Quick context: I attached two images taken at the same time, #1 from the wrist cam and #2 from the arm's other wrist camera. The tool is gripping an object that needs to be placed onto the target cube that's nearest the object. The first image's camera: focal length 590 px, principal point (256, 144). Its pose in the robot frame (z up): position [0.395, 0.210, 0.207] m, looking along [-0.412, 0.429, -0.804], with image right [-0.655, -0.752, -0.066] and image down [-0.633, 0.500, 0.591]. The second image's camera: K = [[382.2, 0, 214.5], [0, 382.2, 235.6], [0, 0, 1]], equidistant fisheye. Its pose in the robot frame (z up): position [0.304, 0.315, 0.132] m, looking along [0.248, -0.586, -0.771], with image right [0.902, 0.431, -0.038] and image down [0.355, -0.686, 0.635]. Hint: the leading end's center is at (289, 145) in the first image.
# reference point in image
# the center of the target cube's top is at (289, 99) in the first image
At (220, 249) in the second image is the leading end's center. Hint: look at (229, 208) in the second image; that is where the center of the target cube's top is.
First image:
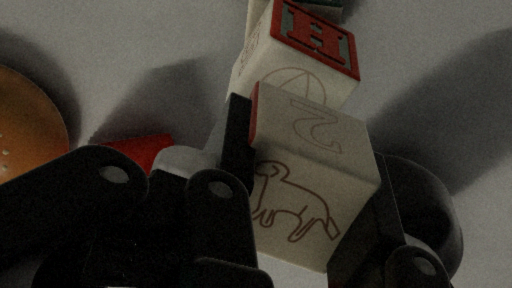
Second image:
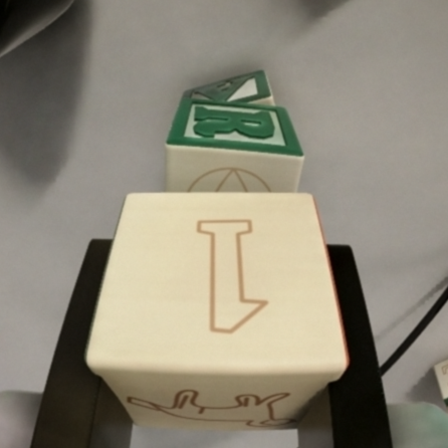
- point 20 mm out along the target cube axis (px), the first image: (288, 140)

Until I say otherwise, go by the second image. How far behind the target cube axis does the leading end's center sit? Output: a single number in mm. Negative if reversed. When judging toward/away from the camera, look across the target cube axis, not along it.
-3
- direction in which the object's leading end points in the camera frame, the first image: [0.02, -0.48, 0.88]

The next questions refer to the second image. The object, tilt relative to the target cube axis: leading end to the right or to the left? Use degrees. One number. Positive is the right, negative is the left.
-1

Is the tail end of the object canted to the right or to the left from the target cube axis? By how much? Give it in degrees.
right, 1°

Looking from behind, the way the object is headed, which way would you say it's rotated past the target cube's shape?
Counterclockwise.

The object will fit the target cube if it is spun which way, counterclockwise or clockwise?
clockwise

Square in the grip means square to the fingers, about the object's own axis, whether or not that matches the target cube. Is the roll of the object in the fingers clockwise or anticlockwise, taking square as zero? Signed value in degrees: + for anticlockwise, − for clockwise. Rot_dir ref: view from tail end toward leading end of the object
1
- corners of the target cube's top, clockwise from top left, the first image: (269, 33), (363, 81), (307, 156), (220, 116)
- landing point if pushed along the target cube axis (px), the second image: (222, 197)
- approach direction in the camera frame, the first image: [0.07, -0.59, 0.80]
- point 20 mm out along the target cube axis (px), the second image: (228, 270)

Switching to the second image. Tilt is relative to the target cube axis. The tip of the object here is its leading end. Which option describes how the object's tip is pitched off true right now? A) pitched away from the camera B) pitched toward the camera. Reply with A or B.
B
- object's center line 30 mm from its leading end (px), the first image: (292, 209)
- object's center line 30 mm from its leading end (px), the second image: (216, 408)
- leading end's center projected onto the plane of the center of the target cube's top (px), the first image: (290, 109)

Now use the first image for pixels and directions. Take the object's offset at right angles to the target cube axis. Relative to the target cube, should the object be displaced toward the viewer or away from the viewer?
Toward the viewer

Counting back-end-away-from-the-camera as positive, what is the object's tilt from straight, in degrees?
-7 degrees

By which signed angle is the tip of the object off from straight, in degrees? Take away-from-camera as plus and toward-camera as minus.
+7°

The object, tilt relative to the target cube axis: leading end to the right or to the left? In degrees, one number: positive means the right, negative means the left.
-3

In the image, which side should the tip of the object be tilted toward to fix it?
Right
